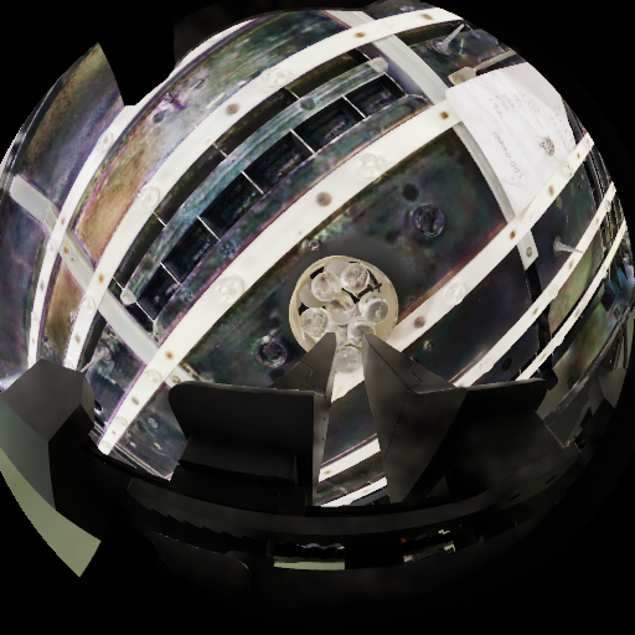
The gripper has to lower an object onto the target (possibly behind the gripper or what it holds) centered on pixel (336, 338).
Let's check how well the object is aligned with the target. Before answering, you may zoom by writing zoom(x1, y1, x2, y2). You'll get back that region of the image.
zoom(280, 290, 410, 420)
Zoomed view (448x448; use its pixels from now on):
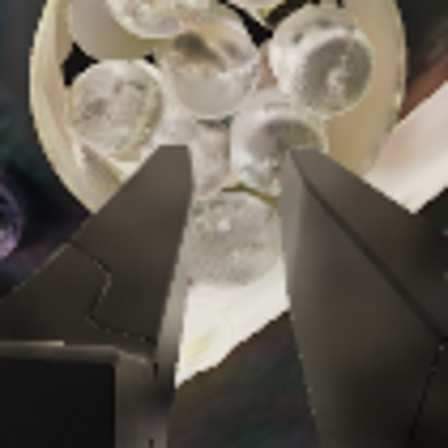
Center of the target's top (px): [192, 167]
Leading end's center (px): [228, 238]
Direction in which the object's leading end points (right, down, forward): [0.02, -0.41, 0.91]
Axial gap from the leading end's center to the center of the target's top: 17.5 mm
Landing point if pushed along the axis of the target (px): [211, 183]

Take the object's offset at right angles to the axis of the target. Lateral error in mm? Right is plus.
2.1 mm

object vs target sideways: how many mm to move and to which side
2.1 mm, left

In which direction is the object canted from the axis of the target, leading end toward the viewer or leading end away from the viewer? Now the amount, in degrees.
Toward, 2 degrees

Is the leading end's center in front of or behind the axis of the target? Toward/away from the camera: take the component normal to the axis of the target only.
Behind

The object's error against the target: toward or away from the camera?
Away

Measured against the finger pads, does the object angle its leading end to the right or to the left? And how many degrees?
Hard to tell from this view: probably between 24 degrees left and 9 degrees right. I'd look again from closer, or from another side.
